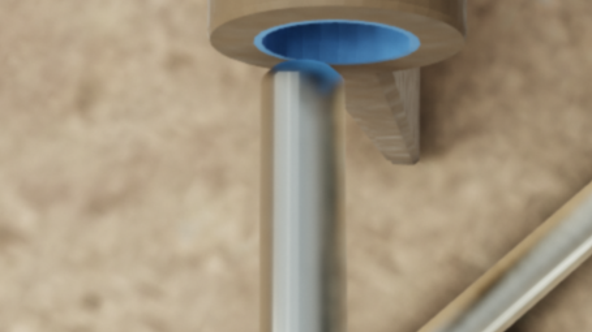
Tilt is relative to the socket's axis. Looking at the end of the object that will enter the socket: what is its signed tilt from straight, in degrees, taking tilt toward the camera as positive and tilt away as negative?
-8°

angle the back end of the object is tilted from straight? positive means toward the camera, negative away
+8°

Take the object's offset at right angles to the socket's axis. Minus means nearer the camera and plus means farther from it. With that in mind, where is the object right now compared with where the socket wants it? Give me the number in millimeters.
+3.1 mm

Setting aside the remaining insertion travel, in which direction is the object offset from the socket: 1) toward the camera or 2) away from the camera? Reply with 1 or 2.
2

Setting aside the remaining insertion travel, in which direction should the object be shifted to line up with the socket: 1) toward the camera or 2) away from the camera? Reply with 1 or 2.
1

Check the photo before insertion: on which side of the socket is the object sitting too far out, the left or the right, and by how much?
The left, 3.0 mm

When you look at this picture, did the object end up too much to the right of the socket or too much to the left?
left
